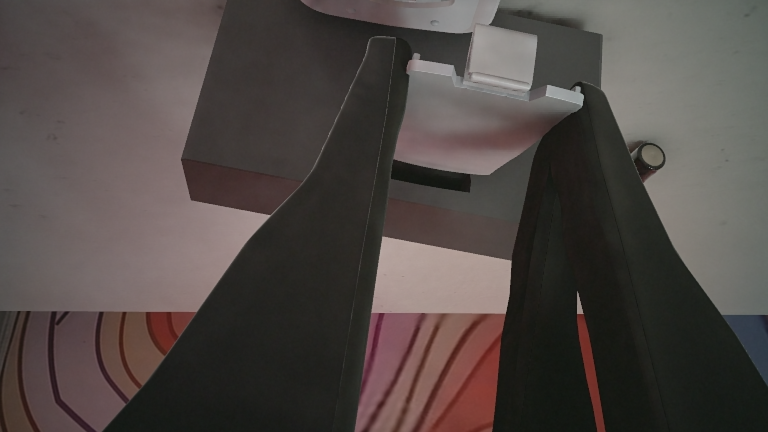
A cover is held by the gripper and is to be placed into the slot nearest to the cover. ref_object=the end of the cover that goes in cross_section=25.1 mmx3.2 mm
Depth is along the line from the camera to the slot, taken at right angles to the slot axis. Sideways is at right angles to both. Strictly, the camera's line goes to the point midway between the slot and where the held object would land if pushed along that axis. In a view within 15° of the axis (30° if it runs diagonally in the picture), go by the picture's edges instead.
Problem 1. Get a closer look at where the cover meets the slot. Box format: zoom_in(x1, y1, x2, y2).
zoom_in(250, 0, 600, 350)
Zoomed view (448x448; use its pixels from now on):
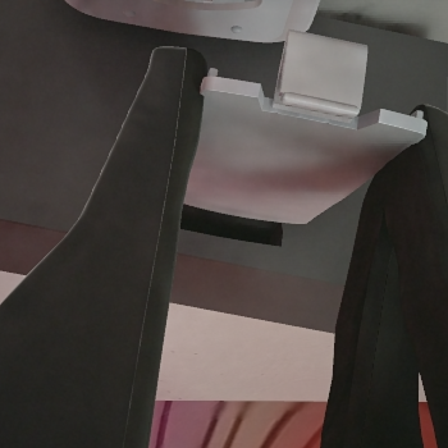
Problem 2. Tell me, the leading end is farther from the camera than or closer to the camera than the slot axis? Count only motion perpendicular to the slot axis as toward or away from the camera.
Closer
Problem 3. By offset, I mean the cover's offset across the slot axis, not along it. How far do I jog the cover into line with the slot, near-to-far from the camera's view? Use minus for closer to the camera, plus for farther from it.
+0.9 mm
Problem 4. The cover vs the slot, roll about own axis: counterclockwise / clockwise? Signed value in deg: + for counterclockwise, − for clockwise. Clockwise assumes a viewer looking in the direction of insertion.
0.1
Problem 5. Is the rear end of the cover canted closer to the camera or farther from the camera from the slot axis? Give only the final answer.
Closer
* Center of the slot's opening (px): [207, 219]
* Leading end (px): [230, 207]
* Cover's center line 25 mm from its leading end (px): [257, 175]
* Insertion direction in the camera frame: [-0.13, 0.39, 0.91]
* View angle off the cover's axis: 14.0°
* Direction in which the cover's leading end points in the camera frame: [-0.09, 0.12, 0.99]
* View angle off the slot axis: 28.0°
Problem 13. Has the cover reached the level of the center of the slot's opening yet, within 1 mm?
No
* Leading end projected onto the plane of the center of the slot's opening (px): [221, 229]
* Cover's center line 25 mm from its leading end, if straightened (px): [263, 130]
